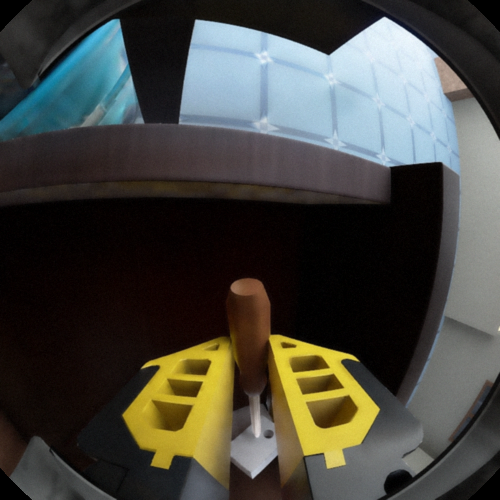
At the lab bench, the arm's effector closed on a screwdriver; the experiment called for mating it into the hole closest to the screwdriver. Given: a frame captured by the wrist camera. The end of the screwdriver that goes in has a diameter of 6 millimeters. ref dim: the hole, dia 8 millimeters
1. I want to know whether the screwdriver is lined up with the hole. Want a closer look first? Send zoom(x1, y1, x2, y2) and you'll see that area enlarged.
zoom(210, 390, 310, 490)
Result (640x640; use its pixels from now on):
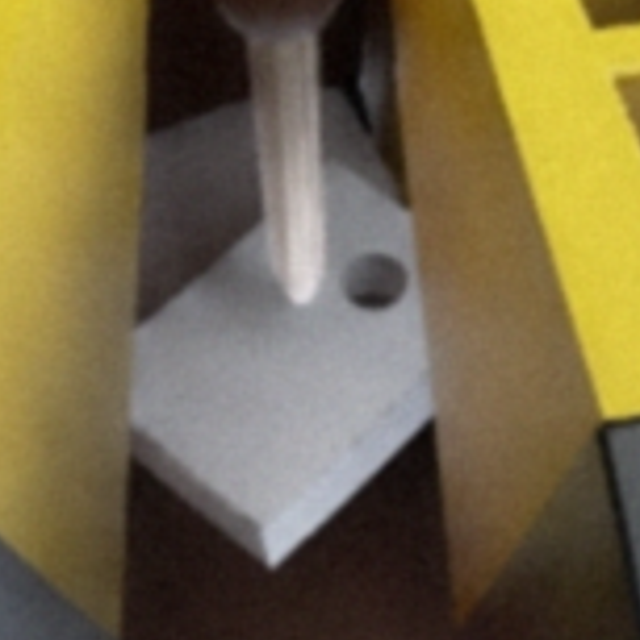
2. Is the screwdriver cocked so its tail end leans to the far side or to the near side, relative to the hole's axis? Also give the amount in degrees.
1° to the far side
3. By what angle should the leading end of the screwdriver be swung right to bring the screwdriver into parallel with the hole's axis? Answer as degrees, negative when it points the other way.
0
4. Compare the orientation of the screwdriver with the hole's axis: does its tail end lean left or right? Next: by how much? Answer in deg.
0°
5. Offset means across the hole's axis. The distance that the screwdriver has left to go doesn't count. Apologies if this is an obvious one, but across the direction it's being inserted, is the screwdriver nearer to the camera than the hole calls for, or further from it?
nearer
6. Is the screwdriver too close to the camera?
Yes.
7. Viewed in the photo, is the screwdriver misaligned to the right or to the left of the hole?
Left
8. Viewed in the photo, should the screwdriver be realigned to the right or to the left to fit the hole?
Right
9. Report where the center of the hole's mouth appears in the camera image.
[373, 280]
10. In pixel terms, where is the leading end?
[301, 292]
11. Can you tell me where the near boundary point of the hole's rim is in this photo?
[375, 309]
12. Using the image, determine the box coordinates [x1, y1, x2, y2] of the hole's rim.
[339, 252, 408, 309]
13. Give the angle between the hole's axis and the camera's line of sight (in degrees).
20
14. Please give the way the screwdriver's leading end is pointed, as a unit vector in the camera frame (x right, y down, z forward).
[0.05, 0.92, 0.39]
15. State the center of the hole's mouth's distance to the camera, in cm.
19.2 cm
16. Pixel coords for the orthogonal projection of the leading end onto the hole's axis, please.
[374, 268]
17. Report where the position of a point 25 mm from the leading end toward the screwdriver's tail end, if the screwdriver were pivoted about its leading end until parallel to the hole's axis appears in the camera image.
[294, 217]
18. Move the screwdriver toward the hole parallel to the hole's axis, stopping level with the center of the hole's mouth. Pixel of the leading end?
[302, 304]
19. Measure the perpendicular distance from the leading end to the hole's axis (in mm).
8.9
